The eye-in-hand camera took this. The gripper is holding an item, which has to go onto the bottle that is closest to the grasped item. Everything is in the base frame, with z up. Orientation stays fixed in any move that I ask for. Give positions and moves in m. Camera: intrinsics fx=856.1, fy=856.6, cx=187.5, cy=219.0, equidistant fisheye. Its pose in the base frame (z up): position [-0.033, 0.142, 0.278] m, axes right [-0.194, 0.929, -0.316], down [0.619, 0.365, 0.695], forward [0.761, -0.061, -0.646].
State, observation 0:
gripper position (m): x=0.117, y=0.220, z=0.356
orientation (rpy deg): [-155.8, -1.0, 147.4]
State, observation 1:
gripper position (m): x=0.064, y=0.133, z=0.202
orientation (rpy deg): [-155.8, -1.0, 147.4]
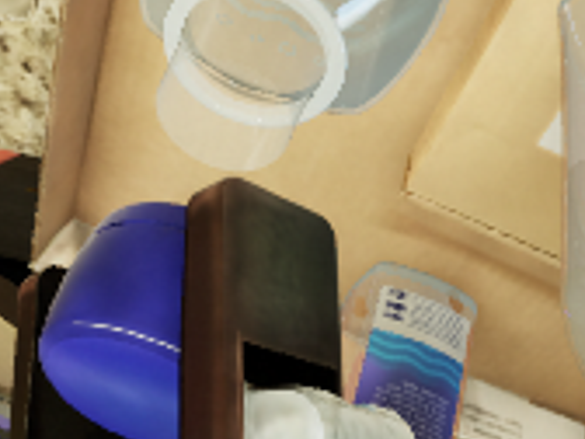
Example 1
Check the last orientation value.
[-155.8, -1.0, 147.4]
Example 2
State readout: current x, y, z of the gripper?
x=0.064, y=0.133, z=0.202
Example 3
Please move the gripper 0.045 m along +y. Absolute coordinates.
x=0.064, y=0.178, z=0.202
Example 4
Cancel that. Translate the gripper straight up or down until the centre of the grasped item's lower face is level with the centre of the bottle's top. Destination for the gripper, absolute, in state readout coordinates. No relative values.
x=0.064, y=0.133, z=0.176
